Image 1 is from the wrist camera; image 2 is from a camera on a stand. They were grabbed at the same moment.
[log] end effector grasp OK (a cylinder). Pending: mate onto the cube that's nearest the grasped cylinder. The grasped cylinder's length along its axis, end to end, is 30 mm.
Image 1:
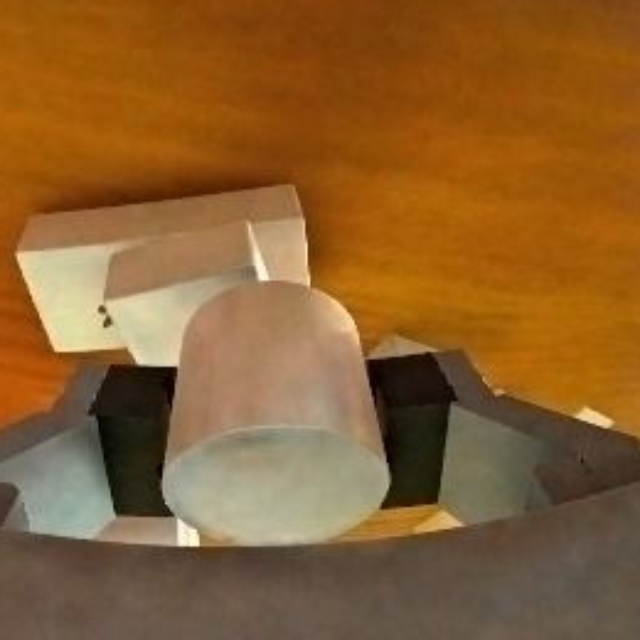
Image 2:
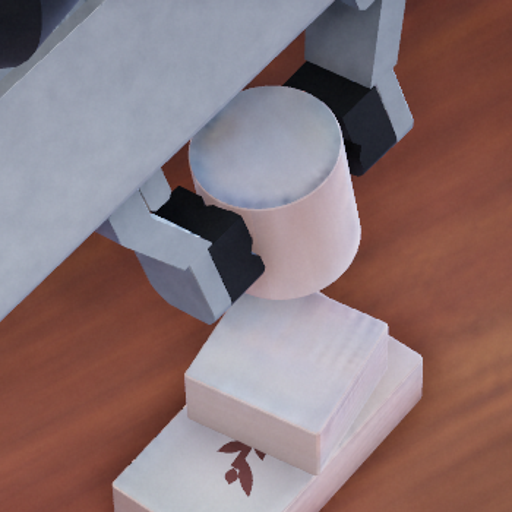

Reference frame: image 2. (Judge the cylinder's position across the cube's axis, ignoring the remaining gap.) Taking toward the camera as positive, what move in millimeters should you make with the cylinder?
15.8 mm
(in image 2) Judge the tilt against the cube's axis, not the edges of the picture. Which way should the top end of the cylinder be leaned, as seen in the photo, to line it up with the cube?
Right
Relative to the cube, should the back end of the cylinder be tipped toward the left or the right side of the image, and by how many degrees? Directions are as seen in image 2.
Toward the right side, 6.9 degrees
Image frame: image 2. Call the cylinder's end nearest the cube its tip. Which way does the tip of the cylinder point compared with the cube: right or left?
Right
